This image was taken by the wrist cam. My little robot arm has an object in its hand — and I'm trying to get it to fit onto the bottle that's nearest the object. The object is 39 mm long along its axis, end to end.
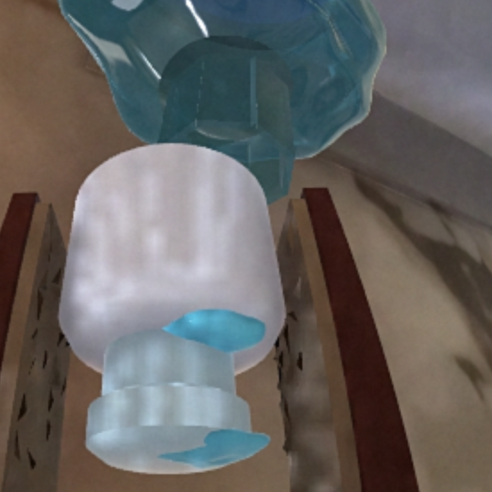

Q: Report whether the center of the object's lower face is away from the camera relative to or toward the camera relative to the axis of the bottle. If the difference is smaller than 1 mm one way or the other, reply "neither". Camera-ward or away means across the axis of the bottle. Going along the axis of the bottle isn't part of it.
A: neither
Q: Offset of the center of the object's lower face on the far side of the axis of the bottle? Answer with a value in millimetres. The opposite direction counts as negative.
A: 0
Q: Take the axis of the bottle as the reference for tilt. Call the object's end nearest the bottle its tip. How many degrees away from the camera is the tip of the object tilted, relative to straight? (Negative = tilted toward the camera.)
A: 5°
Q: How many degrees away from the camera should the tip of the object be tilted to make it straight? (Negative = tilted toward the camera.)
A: -5°
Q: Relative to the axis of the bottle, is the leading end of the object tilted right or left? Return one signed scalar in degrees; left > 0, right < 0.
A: 7
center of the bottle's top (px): [224, 172]
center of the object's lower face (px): [170, 219]
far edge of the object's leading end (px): [168, 275]
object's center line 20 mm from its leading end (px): [172, 328]
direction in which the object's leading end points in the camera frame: [0.00, -0.70, 0.72]
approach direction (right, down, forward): [0.14, -0.75, 0.65]
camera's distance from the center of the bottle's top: 8.5 cm
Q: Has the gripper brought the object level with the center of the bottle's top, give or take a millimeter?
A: no
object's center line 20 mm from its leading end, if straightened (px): [152, 332]
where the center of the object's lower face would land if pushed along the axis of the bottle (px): [179, 166]
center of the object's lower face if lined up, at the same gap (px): [221, 226]
